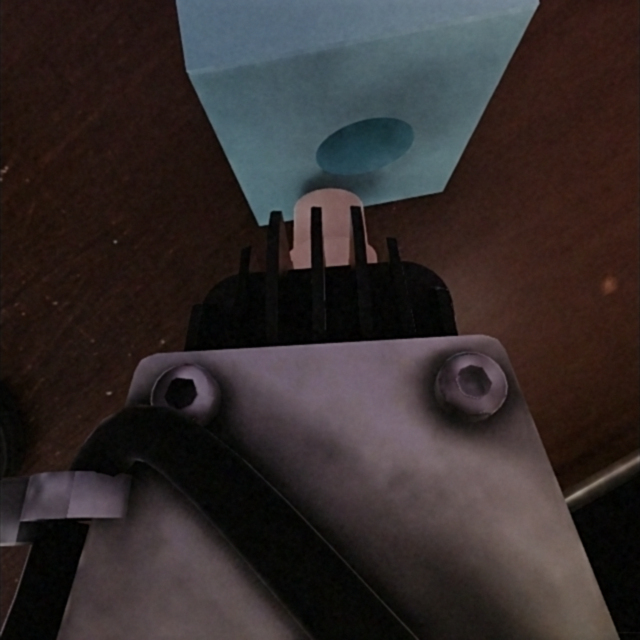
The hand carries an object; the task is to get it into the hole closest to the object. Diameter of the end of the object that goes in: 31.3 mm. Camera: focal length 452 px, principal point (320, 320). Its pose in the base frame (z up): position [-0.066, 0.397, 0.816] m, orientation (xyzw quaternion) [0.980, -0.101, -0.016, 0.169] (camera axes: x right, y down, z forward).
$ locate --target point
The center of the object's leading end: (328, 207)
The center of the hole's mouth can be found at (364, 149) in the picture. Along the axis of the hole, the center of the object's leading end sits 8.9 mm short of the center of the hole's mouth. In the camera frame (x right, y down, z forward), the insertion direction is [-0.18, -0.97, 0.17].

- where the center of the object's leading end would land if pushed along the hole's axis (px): (323, 184)
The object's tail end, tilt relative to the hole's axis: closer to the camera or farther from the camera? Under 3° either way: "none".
closer
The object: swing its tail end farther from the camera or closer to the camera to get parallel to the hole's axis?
farther
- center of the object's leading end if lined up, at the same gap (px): (370, 174)
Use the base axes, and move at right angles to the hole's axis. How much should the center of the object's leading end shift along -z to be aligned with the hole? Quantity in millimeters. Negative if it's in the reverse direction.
-15.8
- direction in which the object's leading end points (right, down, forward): [-0.04, -0.95, 0.31]
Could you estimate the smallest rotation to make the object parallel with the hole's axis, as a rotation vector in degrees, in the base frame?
[9, 3, 6]
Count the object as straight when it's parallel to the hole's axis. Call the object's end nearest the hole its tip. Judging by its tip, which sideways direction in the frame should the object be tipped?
Left
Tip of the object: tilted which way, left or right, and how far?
6° to the right
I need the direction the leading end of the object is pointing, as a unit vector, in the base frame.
[0.12, 0.78, -0.61]
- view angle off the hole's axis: 61°
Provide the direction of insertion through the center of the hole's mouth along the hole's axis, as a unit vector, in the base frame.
[0.00, 0.88, -0.48]
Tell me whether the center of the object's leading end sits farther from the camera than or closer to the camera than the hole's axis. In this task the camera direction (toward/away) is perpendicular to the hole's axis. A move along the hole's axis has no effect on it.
farther
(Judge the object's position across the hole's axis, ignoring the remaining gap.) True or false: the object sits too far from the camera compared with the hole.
True
